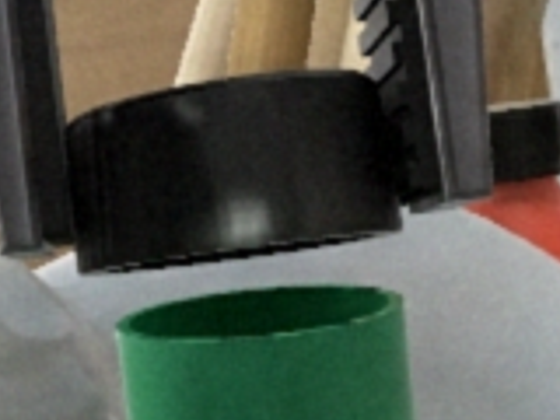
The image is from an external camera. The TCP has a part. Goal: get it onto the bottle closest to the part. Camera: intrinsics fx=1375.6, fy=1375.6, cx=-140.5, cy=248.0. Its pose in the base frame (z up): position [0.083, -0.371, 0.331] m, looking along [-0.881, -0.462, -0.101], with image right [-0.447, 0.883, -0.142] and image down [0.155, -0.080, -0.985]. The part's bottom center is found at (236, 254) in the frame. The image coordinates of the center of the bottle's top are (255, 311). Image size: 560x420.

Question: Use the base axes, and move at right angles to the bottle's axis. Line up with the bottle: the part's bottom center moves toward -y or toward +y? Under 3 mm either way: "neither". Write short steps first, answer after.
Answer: Move to the right ≈ 1.3 mm, along [-0.21, 0.98, 0.00]
Move further from the camera ≈ -16.5 mm, along [-0.98, -0.21, 0.00]
y: 1.3 × 0.98 + -16.5 × -0.21 = 4.7 mm
So: +y
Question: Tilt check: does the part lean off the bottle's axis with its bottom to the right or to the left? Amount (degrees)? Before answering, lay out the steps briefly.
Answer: Bottom at (236, 254)
10 mm back along its center line: (223, 167)
If it were straight, that would be at (226, 166)
The difference has a component of 2.7 px to the left
At about 9.21 px/mm, that's 2.7 / 9.21 = 0.3 mm
Its rear end leans asin(0.3 / 10) = 2° that way, so its bottom points to the right
So: 2° right
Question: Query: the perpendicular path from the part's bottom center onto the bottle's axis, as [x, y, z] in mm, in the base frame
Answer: [15.9, 4.8, 0.0]
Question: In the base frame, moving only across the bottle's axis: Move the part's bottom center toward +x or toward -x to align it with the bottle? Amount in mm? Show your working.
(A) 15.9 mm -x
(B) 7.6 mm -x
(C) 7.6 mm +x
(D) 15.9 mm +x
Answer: Move to the right ≈ 1.3 mm, along [-0.21, 0.98, 0.00]
Move further from the camera ≈ -16.5 mm, along [-0.98, -0.21, 0.00]
x: 1.3 × -0.21 + -16.5 × -0.98 = 15.9 mm
So: D
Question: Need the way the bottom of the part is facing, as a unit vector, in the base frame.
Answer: [0.17, 0.07, -0.98]
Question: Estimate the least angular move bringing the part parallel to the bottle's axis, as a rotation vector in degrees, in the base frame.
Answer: [-4, 10, 0]
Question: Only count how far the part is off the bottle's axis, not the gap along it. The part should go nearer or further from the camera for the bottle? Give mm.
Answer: Nearer, 16.5 mm.
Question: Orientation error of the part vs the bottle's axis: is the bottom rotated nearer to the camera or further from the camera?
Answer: Nearer
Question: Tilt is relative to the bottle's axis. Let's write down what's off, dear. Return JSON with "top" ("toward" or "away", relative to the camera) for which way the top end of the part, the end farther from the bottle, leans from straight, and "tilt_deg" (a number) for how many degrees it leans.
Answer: {"top": "away", "tilt_deg": 10}
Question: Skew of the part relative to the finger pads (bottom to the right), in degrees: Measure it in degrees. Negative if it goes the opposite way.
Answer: 1
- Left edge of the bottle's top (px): (114, 324)
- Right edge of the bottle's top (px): (404, 296)
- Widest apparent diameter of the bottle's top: 290 px
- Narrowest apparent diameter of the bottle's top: 51 px
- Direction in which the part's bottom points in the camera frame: [0.12, 0.99, -0.08]
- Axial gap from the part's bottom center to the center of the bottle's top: 3.6 mm
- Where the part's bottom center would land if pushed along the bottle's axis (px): (239, 286)
